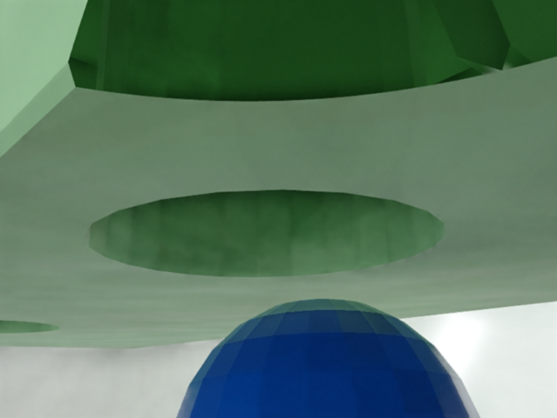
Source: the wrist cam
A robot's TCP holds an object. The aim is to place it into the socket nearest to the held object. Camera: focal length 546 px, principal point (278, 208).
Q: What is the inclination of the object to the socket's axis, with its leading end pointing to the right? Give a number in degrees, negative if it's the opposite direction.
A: +1

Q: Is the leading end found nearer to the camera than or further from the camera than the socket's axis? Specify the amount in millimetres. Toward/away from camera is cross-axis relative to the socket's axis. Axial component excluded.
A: further, 5.8 mm

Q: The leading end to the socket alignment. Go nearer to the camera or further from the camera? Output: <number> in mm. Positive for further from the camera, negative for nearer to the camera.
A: -5.8

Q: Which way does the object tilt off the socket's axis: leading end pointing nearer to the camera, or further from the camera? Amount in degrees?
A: further, 7°

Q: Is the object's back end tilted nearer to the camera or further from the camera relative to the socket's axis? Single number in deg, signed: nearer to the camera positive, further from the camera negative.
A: +7

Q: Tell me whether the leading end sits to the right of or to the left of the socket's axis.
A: right

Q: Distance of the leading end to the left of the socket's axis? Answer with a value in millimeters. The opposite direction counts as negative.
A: -3.7
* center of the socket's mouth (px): (266, 246)
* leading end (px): (319, 303)
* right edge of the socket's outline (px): (440, 241)
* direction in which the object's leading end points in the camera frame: [-0.01, -0.91, 0.41]
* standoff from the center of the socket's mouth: 3.2 mm
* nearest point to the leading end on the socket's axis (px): (267, 294)
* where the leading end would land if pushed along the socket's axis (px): (317, 261)
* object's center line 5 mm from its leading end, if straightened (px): (322, 372)
